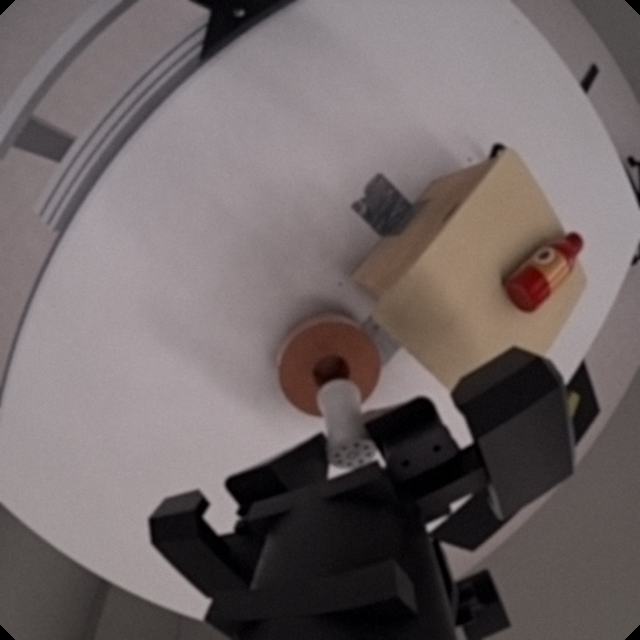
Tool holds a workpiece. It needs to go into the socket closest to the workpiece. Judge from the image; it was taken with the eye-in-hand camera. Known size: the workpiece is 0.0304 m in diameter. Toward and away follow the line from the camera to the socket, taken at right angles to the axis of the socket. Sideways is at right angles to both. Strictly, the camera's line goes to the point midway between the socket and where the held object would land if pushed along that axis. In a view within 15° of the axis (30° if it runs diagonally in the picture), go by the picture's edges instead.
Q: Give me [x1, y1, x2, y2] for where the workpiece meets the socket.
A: [220, 300, 410, 490]
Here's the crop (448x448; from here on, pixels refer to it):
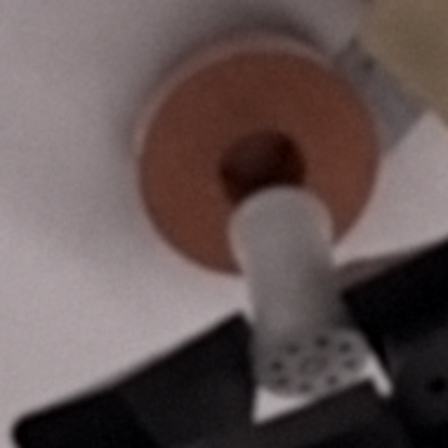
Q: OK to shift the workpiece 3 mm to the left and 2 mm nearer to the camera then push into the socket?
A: No. That move goes the wrong way. Tilt the workpiece's back end 8 degrees to the right and 12 degrees nearer to the camera, pivoting on its leading end. Move the workpiece 3 mm to the right and 2 mm nearer to the camera. Then push it straight in.
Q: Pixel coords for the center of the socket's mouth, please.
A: [262, 172]
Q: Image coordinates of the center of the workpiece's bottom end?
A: [278, 224]
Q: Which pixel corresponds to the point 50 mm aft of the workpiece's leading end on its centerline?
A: [309, 350]
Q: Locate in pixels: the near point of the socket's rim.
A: [244, 134]
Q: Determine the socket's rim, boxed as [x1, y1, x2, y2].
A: [217, 129, 306, 213]
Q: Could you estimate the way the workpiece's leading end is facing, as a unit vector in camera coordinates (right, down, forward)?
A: [-0.11, -0.45, 0.89]
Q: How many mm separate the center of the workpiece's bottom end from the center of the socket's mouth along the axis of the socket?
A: 35 mm
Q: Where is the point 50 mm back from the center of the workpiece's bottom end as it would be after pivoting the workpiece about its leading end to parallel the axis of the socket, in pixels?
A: [320, 314]
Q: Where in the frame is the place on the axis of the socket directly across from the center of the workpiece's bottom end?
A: [284, 217]
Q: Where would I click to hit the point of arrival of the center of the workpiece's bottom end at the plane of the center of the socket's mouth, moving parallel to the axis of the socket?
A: [258, 179]
